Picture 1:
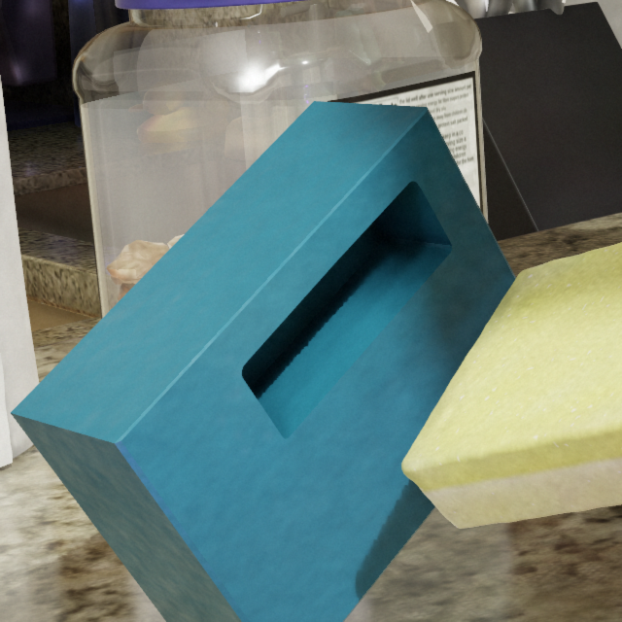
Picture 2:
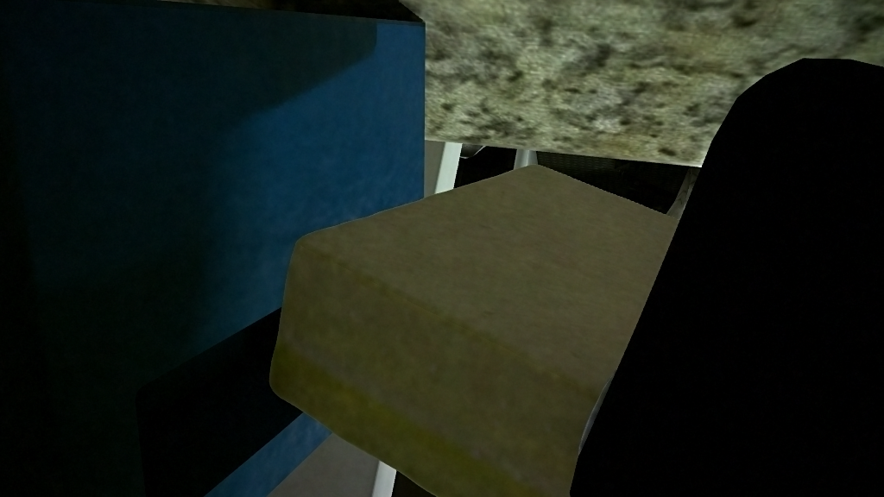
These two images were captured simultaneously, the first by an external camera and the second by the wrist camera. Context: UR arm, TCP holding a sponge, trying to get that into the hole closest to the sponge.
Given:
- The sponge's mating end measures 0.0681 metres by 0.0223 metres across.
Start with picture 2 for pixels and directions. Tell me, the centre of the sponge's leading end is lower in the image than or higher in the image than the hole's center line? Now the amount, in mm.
higher, 23.1 mm
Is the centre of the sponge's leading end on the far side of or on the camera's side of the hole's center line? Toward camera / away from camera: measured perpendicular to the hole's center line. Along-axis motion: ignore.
camera's side
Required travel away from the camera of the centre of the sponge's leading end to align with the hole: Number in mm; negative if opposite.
12.5
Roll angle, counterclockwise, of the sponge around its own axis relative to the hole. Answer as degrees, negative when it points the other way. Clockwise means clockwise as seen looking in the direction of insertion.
1
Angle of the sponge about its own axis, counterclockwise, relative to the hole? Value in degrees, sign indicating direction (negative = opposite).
1
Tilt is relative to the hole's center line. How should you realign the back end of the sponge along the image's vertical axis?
Tilt it up
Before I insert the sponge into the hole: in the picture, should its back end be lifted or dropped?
Lifted
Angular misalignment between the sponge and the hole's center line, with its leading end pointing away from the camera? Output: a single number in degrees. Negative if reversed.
3
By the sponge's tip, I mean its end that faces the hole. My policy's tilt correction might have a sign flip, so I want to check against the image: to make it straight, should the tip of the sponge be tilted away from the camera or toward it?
The tip should be tilted toward the camera.
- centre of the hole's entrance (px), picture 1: (350, 306)
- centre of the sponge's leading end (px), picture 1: (485, 395)
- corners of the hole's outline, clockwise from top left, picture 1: (414, 175), (453, 248), (285, 442), (238, 369)
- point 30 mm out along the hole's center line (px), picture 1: (440, 321)
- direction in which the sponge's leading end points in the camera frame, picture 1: [-0.61, 0.19, 0.77]
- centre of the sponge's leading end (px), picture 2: (421, 251)
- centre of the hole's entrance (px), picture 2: (281, 370)
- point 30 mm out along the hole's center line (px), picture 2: (435, 399)
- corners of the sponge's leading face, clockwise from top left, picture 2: (285, 234), (529, 159), (497, 261), (257, 391)
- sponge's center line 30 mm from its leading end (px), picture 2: (596, 338)
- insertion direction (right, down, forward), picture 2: [-0.93, -0.11, 0.34]
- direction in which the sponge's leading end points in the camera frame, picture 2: [-0.83, -0.40, 0.40]
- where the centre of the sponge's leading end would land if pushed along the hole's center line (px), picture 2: (266, 233)
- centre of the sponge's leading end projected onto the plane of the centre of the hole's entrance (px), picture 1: (402, 377)
